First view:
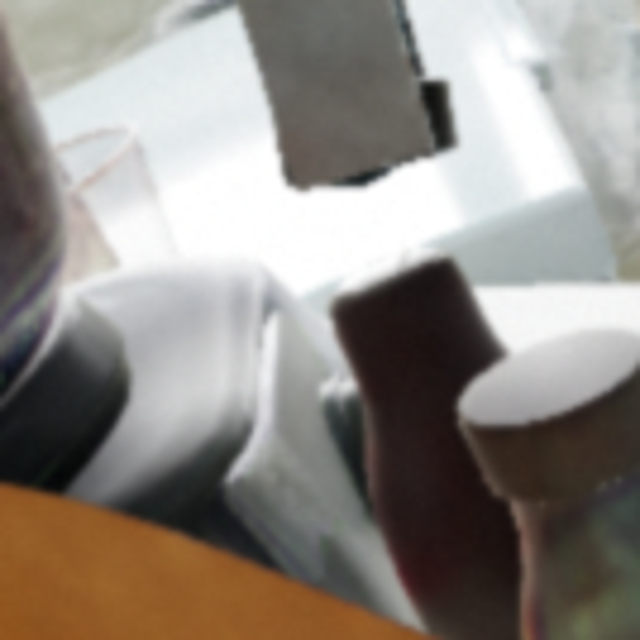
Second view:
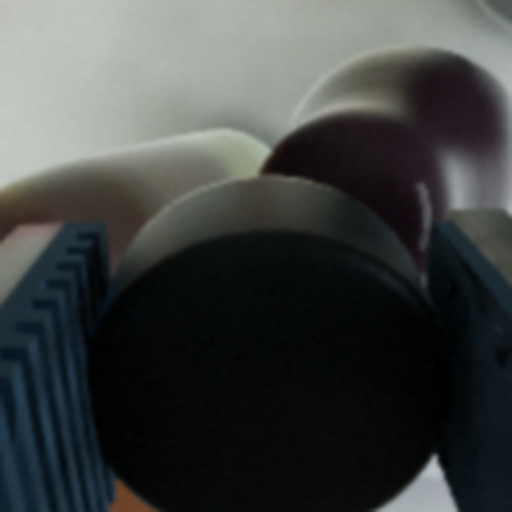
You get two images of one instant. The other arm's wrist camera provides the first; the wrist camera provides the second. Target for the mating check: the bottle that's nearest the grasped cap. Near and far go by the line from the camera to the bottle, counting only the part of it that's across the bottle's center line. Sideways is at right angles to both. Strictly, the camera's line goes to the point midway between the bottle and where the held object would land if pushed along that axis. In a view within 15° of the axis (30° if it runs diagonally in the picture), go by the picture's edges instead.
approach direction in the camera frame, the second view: [0.28, -0.20, 0.94]
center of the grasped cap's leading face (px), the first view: (372, 167)
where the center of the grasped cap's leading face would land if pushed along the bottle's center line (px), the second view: (321, 269)

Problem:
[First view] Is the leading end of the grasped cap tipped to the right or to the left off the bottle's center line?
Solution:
left

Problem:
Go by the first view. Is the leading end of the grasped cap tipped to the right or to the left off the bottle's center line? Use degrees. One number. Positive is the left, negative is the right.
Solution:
13
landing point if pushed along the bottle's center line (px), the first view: (417, 263)
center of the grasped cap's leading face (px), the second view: (266, 325)
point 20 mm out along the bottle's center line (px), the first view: (344, 190)

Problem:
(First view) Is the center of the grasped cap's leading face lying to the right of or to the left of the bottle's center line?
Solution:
right
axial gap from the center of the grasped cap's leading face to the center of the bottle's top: 23.1 mm

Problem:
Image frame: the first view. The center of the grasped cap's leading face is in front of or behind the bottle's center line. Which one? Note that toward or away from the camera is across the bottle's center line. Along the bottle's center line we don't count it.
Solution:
in front

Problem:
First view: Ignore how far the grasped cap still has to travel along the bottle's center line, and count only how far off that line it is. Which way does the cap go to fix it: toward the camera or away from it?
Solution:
Away from the camera, 3.0 mm.
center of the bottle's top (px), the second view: (339, 220)
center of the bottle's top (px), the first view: (384, 272)
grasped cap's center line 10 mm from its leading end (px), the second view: (268, 380)

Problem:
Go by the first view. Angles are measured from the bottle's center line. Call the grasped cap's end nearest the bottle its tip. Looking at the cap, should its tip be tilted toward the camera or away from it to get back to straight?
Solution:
away

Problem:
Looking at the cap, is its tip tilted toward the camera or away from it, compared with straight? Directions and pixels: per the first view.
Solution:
toward
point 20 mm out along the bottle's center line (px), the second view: (296, 256)

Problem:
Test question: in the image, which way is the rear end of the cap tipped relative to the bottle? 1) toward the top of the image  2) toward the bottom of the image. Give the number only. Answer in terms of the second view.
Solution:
2
